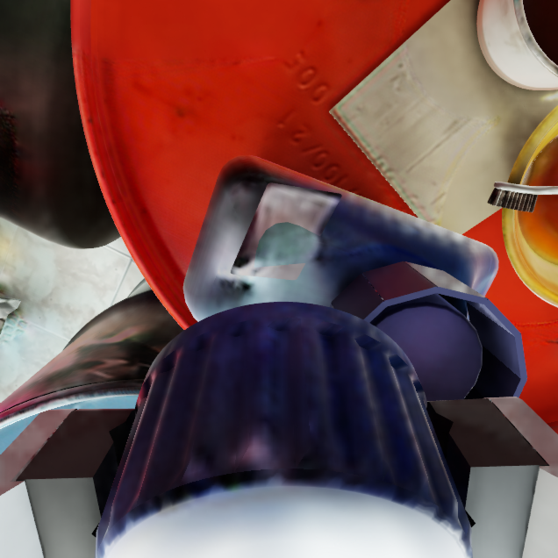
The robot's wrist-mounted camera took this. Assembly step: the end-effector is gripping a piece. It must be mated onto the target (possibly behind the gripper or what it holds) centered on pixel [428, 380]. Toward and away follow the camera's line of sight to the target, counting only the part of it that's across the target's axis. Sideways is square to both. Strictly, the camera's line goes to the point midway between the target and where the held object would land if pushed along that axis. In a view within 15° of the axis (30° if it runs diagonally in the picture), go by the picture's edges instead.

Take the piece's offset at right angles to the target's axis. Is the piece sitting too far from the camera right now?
No
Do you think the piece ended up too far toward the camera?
Yes
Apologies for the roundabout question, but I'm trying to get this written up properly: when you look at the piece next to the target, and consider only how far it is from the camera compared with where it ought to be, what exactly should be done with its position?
Move it farther from the camera
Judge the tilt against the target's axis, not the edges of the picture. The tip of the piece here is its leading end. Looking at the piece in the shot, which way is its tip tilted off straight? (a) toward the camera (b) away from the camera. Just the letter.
a
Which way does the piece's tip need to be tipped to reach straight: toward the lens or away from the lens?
Away from the lens, by 14°.
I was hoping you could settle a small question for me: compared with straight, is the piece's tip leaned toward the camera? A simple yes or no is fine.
Yes
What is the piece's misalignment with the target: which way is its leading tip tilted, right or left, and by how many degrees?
Right, 5 degrees
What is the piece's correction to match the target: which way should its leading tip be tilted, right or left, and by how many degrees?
Left, 5 degrees
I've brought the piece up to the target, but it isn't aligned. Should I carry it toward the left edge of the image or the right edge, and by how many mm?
The right edge, 29.2 mm
